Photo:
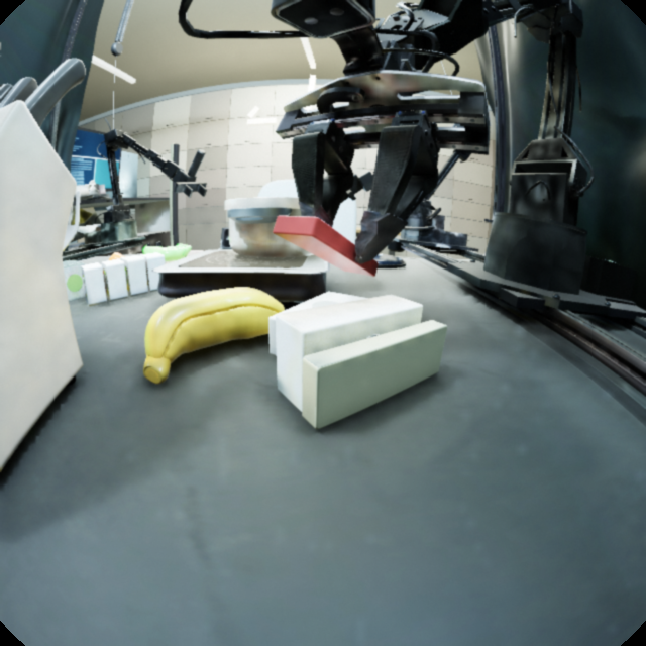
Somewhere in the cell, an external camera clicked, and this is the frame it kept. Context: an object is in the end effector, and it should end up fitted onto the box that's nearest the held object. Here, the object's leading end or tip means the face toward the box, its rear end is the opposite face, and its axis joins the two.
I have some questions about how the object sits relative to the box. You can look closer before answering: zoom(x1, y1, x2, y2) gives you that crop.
zoom(240, 170, 400, 330)
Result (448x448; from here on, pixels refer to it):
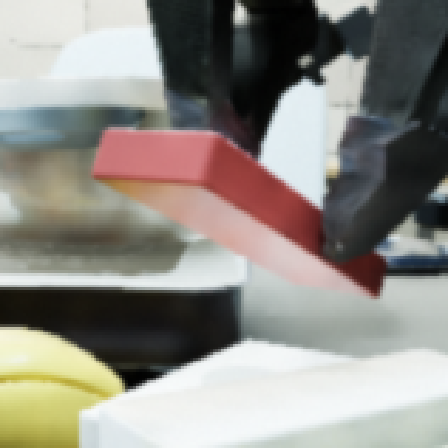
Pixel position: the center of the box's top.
(247, 378)
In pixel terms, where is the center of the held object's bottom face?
(255, 244)
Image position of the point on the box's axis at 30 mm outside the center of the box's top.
(253, 237)
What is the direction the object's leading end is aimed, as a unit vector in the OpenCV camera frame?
[-0.26, 0.97, 0.04]
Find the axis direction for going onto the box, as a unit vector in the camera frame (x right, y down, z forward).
[-0.04, 0.94, 0.34]
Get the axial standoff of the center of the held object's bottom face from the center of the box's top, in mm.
28.9
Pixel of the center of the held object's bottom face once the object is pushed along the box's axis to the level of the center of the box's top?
(249, 383)
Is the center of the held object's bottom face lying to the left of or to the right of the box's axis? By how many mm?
0.5 mm right
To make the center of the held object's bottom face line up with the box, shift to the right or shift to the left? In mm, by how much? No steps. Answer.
0.5 mm left
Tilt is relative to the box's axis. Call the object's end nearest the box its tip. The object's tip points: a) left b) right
a
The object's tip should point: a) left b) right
b
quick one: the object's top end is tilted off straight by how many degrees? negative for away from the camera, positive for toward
-18°
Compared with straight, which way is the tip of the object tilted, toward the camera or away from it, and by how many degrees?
Toward the camera, 18°
